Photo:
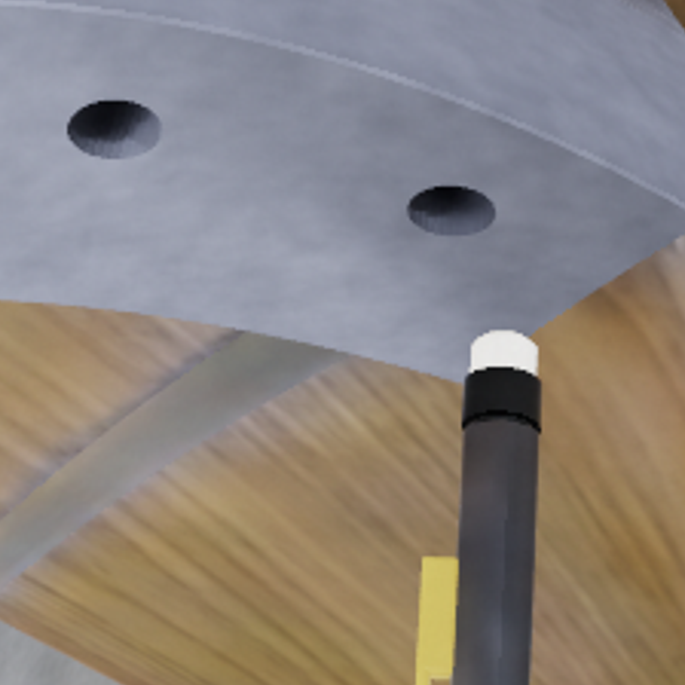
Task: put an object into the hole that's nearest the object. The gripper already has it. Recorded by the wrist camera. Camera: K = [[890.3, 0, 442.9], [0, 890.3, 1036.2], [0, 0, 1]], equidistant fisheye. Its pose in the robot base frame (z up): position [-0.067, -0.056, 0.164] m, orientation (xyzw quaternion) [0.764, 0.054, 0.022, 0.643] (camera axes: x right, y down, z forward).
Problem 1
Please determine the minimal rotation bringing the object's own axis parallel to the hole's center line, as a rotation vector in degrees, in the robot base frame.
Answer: [-1, 0, 0]

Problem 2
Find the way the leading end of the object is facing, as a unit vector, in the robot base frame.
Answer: [-0.03, 0.38, -0.92]

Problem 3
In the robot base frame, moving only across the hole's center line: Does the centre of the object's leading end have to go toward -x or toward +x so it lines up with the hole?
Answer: -x

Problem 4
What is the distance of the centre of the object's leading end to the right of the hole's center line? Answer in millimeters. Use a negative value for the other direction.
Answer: 6

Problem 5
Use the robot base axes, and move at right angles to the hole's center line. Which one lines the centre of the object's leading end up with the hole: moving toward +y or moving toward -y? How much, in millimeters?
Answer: -y, 1 mm

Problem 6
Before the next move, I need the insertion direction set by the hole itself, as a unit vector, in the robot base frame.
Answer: [-0.02, 0.37, -0.93]

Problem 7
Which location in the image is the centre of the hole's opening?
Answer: (451, 211)

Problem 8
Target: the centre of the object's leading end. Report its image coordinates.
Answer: (504, 343)

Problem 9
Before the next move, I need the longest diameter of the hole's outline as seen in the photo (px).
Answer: 89 px

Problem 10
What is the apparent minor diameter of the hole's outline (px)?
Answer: 50 px

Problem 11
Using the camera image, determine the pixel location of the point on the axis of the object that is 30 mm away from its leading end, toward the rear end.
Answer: (492, 623)

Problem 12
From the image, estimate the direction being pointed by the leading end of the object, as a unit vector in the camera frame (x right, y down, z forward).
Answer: [0.05, -0.97, -0.22]

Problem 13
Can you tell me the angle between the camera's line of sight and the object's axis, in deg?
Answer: 57.9°

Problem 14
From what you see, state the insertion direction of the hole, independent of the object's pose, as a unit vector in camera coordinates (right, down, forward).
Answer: [0.06, -0.98, -0.20]

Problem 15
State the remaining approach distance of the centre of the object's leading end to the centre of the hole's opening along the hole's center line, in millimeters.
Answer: 18 mm

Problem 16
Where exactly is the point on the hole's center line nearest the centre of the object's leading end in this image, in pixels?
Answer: (441, 341)

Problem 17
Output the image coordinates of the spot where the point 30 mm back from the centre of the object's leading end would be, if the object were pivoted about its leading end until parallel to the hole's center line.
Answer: (490, 622)

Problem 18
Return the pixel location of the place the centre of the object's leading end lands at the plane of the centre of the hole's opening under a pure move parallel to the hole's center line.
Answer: (510, 213)
